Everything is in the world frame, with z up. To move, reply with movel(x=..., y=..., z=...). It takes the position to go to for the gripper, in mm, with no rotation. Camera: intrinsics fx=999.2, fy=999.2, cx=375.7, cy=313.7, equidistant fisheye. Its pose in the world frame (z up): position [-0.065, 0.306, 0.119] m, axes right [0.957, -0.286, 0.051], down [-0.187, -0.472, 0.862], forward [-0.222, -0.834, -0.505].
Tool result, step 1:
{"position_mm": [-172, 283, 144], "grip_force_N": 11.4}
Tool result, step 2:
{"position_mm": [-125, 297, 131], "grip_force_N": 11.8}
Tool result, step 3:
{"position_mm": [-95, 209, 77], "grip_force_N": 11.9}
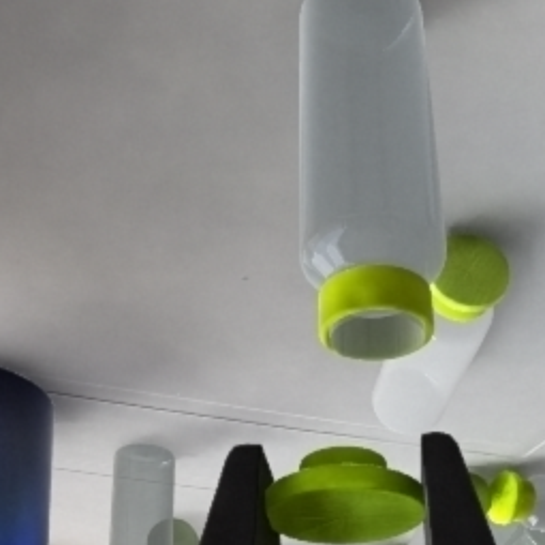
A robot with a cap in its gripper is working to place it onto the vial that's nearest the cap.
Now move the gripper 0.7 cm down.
movel(x=-95, y=209, z=70)

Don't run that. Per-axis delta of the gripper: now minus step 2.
[30, -88, -54]
